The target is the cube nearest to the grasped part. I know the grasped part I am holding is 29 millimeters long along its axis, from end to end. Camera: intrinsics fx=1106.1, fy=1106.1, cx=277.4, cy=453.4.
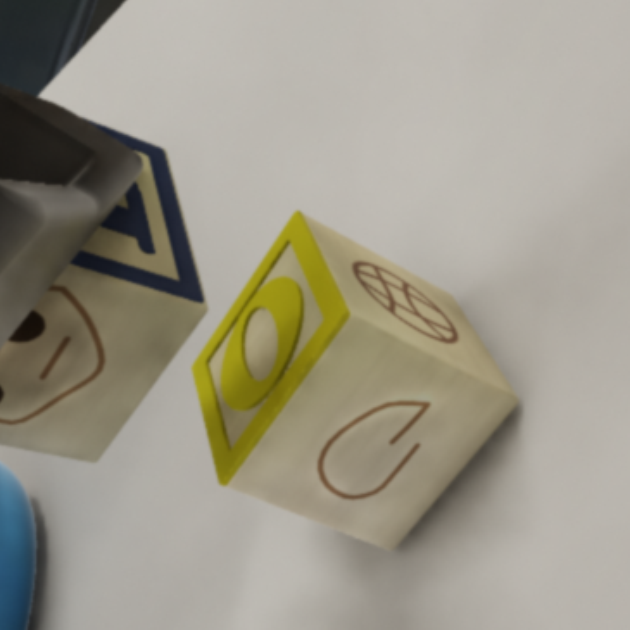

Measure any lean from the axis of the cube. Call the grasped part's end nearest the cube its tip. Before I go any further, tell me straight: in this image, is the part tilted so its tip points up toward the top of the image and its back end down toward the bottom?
Yes

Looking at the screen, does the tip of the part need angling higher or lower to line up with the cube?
Lower

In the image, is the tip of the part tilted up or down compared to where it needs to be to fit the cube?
up

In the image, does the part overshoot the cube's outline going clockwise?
Yes.

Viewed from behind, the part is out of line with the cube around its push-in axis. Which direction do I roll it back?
Counterclockwise

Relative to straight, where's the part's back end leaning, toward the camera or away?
It's leaning toward the camera.

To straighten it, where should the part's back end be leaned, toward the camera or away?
It should be leaned away from the camera.

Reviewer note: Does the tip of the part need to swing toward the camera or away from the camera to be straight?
The tip needs to swing 7° toward the camera.

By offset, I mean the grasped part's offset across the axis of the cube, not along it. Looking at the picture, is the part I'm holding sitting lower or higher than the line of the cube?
lower

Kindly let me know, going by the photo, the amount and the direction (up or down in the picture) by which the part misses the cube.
Down, 2.7 mm

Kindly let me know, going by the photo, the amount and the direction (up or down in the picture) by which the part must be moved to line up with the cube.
Up, 2.7 mm

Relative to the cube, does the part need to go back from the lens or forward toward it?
Back from the lens, 2.6 mm.

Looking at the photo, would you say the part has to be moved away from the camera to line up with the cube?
Yes
